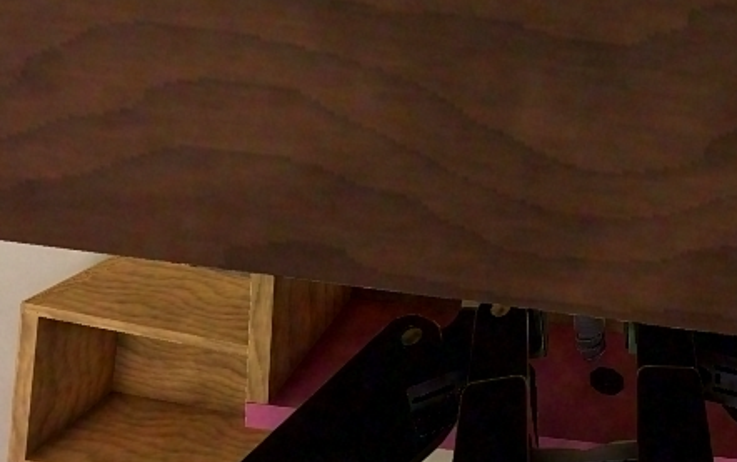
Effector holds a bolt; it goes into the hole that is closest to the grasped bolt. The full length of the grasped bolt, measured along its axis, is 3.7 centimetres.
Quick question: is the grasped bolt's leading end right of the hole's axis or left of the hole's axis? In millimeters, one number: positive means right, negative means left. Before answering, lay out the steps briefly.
Leading end at (591, 356), hole at (607, 378)
Gap along the axis ≈ 9.1 mm
Pushed straight in, it lands at (587, 381)
Its miss has a component of 19.0 px left
Scale that way ≈ 3.07 px/mm
Offset = 19.0 / 3.07 = 6.2 mm
Answer: -6.2

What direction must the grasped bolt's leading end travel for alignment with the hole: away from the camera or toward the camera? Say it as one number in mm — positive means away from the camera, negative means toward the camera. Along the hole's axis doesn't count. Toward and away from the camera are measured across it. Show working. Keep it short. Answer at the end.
Leading end at (591, 356), hole at (607, 378)
Gap along the axis ≈ 9.1 mm
Pushed straight in, it lands at (587, 381)
Its miss has a component of 7.4 px toward the camera
Scale that way ≈ 2.31 px/mm
Offset = 7.4 / 2.31 = 3.2 mm
Answer: 3.2

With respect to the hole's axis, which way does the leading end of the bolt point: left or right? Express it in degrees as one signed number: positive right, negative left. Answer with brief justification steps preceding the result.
Leading end at (591, 356)
10 mm back along its center line: (589, 329)
If it were straight, that would be at (596, 329)
The difference has a component of 6.9 px left
At about 3.14 px/mm, that's 6.9 / 3.14 = 2.2 mm
Its tail end leans asin(2.2 / 10) = 13° that way, so its leading end points right
Answer: 13

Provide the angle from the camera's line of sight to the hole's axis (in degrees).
50°
